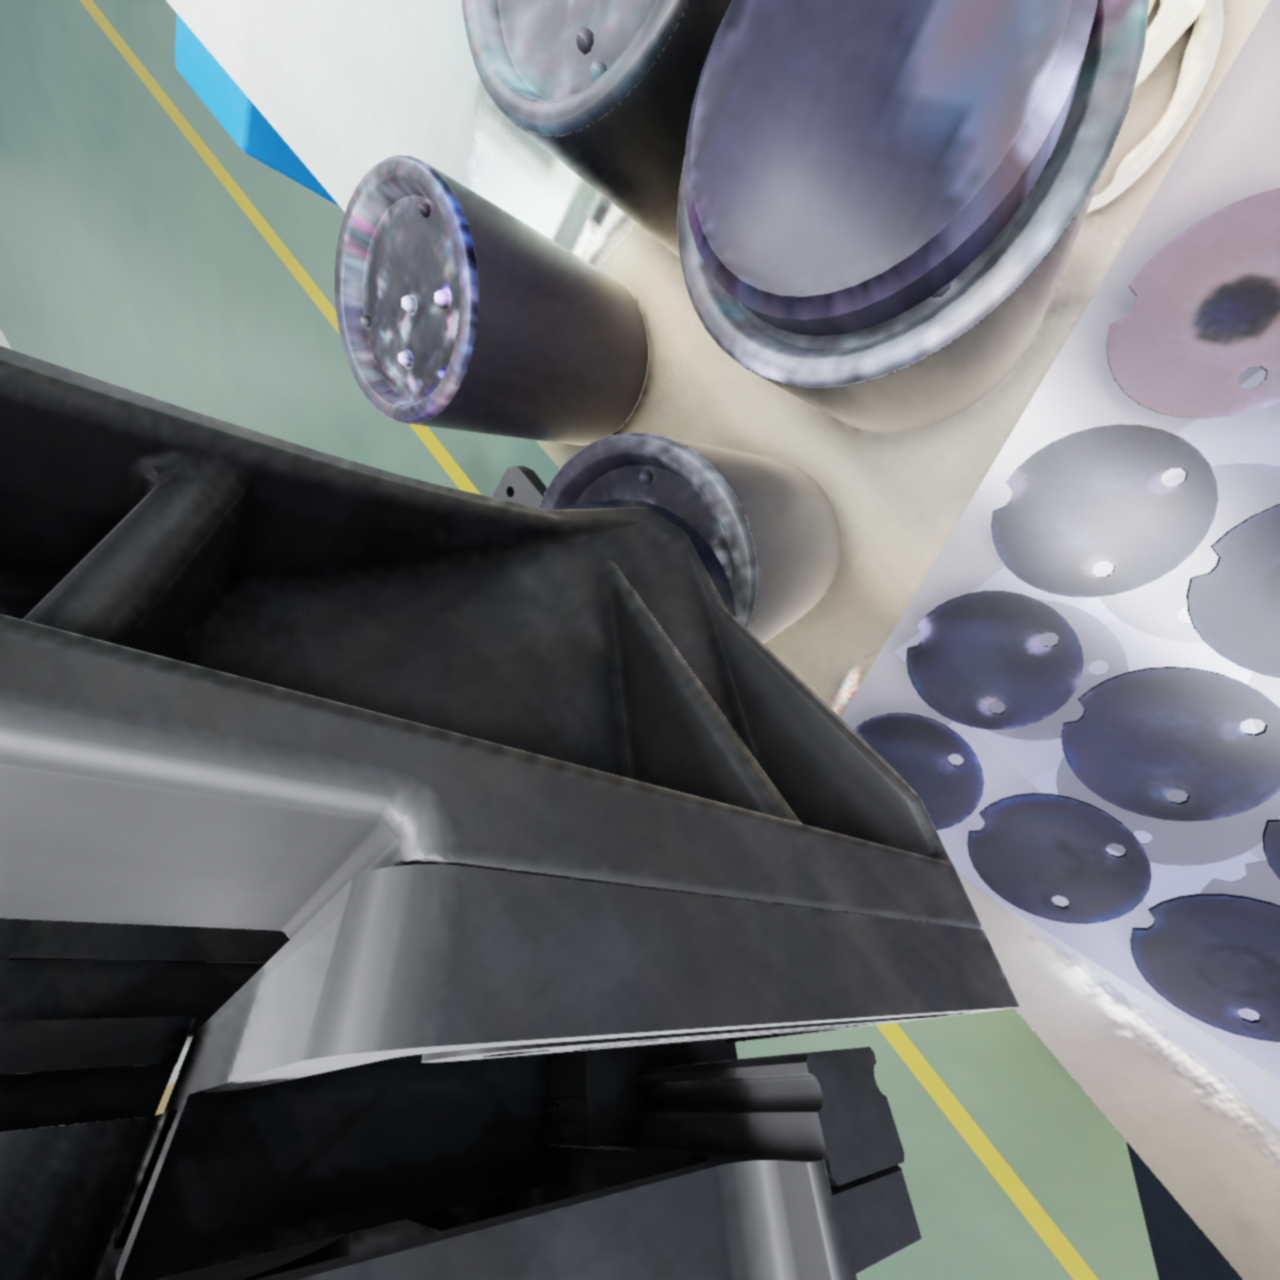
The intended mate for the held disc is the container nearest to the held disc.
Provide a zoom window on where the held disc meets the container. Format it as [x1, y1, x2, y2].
[330, 300, 870, 840]
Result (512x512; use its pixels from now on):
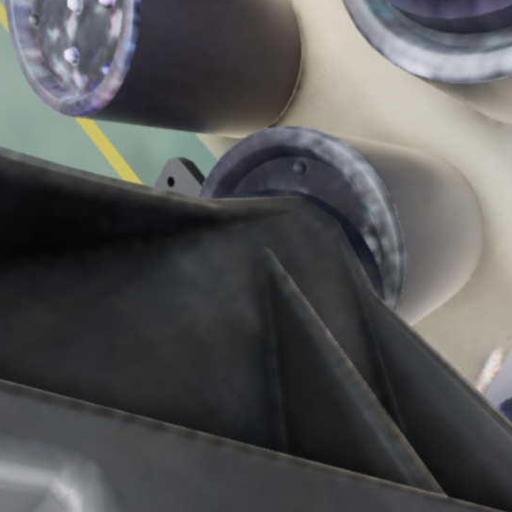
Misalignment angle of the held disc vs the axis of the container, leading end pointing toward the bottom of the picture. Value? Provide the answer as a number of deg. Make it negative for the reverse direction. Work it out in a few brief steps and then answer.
Leading end at (282,299)
10 mm back along its center line: (263,309)
If it were straight, that would be at (260,306)
The difference has a component of 3.2 px toward the bottom of the picture
At about 3.89 px/mm, that's 3.2 / 3.89 = 0.8 mm
Its rear end leans asin(0.8 / 10) = 5° that way, so its leading end points toward the top of the picture
Answer: -5
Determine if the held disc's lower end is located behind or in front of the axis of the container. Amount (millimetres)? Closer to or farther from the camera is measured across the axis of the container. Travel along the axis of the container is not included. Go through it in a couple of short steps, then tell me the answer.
Leading end at (282,299), container at (279,262)
Gap along the axis ≈ 5.7 mm
Pushed straight in, it lands at (293,295)
Its miss has a component of 5.0 px toward the viewer
Scale that way ≈ 2.87 px/mm
Offset = 5.0 / 2.87 = 1.7 mm
Answer: 1.7 mm in front
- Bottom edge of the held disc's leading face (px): (315,395)
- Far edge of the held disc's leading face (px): (206,318)
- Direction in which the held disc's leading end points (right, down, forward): [0.48, -0.30, 0.82]
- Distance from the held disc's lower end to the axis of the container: 10.2 mm
